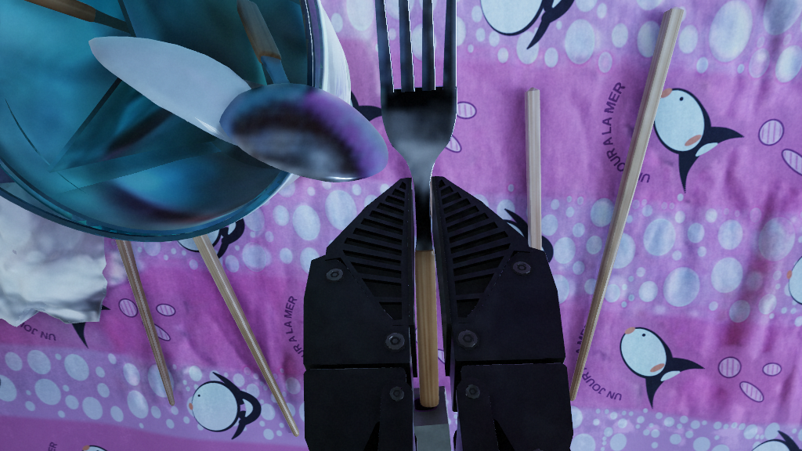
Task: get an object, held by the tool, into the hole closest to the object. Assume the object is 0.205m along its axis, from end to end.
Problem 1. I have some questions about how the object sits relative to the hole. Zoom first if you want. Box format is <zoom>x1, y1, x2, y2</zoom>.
<zoom>380, 340, 480, 440</zoom>
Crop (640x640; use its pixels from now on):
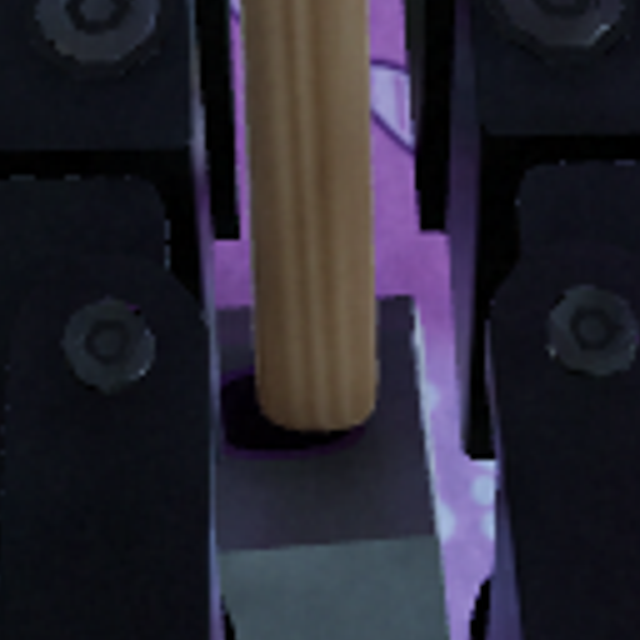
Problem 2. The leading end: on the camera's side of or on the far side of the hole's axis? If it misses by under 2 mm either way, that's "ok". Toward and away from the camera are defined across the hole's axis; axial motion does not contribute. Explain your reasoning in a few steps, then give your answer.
Leading end at (317, 406), hole at (284, 410)
Gap along the axis ≈ 0.5 mm
Pushed straight in, it lands at (317, 410)
Its miss has a component of 4.8 px towards the camera
Scale that way ≈ 10.06 px/mm
Offset = 4.8 / 10.06 = 0.5 mm
So: ok
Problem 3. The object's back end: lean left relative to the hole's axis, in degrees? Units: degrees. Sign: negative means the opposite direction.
-3
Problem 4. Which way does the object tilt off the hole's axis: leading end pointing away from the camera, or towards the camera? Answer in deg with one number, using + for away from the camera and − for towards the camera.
+6
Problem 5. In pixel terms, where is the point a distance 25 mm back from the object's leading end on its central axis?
(311, 225)
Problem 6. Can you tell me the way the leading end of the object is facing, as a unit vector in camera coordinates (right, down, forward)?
[0.06, 0.84, 0.54]
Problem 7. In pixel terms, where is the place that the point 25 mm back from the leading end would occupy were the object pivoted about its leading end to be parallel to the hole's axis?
(291, 200)
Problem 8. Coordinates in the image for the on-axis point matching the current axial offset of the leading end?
(283, 406)
